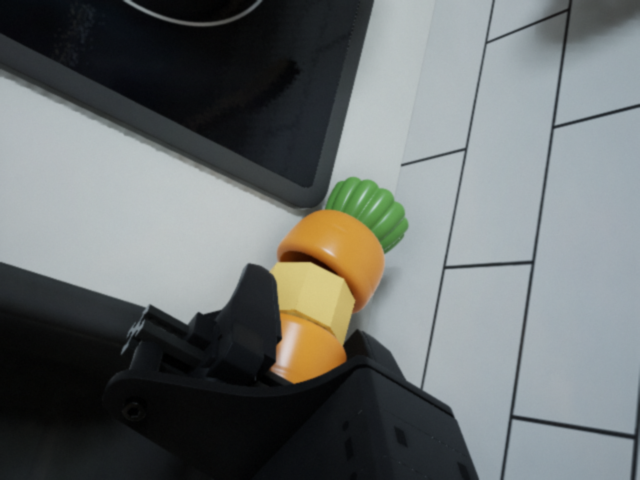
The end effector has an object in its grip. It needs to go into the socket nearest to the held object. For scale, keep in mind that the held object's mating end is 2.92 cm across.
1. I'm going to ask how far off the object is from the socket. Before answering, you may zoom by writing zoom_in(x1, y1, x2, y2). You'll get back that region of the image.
zoom_in(200, 170, 390, 360)
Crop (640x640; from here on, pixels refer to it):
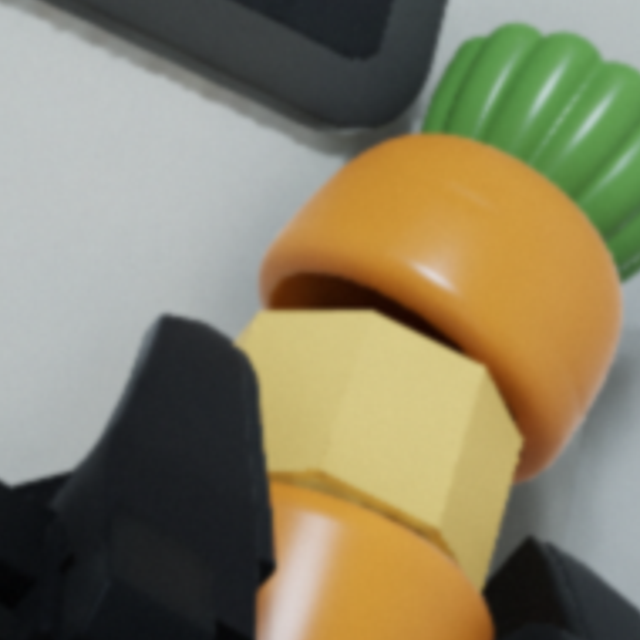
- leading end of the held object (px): [368, 400]
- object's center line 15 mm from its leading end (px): [325, 529]
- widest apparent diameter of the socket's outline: 301 px
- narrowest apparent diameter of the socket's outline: 125 px
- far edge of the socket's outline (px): [357, 424]
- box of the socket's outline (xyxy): [270, 272, 520, 476]
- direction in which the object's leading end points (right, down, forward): [0.26, -0.77, 0.59]
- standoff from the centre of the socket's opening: 5.6 mm
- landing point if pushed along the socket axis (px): [398, 360]
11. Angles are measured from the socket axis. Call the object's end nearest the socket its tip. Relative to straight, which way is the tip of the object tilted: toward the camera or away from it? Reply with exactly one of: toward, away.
away
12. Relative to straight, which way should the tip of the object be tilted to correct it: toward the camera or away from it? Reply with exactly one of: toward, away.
toward
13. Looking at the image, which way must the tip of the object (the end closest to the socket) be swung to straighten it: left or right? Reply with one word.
right
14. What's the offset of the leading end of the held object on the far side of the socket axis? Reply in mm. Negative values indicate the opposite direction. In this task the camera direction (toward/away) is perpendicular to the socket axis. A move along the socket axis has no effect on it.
-4.1
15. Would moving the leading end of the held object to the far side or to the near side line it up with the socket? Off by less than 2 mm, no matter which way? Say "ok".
far side
